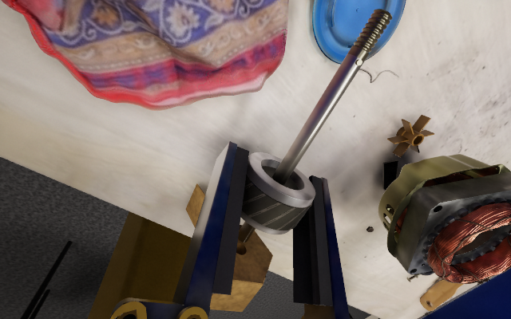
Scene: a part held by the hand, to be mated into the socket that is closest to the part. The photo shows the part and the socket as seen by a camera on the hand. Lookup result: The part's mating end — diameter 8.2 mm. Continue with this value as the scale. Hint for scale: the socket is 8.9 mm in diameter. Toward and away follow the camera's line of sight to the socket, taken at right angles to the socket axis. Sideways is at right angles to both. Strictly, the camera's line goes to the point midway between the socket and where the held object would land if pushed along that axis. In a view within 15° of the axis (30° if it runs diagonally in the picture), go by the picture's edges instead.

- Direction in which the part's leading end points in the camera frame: [-0.45, 0.81, 0.38]
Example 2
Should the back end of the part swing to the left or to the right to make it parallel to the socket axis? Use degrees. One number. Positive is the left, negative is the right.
0
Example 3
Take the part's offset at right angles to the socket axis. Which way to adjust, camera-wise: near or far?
Near.
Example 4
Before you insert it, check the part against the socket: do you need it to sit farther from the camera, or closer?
Closer
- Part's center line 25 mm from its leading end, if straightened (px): (259, 210)
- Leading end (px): (242, 237)
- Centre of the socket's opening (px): (240, 248)
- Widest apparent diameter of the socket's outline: 14 px
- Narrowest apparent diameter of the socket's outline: 10 px
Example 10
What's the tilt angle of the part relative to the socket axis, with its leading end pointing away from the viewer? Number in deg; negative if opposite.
0
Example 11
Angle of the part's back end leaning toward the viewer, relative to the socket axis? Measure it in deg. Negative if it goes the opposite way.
0
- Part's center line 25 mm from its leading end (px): (259, 210)
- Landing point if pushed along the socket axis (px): (240, 240)
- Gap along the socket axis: 3 mm
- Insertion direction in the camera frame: [-0.44, 0.81, 0.38]
